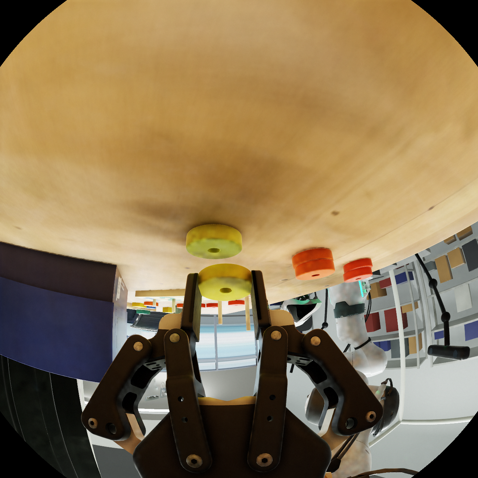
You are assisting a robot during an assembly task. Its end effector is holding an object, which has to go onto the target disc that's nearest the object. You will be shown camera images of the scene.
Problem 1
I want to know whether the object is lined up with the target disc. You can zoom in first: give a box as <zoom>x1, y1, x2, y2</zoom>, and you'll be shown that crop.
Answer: <zoom>150, 220, 280, 350</zoom>
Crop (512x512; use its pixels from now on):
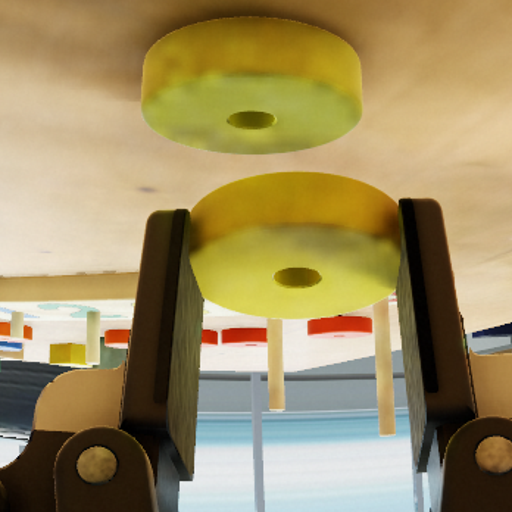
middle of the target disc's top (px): [251, 120]
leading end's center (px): [295, 228]
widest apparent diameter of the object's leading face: 219 px
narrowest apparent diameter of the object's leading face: 107 px
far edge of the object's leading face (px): [294, 275]
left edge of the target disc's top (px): [140, 120]
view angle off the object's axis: 61.0°
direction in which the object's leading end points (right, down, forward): [-0.06, -0.77, 0.64]
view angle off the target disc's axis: 68.6°
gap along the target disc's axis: 15 mm
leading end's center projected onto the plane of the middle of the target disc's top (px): [293, 142]

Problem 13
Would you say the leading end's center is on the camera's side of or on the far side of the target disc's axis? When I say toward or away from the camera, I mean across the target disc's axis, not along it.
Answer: far side

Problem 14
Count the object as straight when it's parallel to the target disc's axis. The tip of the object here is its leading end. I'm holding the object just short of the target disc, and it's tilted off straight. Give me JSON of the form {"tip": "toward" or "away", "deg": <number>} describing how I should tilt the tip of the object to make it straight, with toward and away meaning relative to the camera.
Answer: {"tip": "toward", "deg": 15.3}

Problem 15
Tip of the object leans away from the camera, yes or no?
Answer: Yes

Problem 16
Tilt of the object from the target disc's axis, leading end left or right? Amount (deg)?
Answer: right, 0.5°
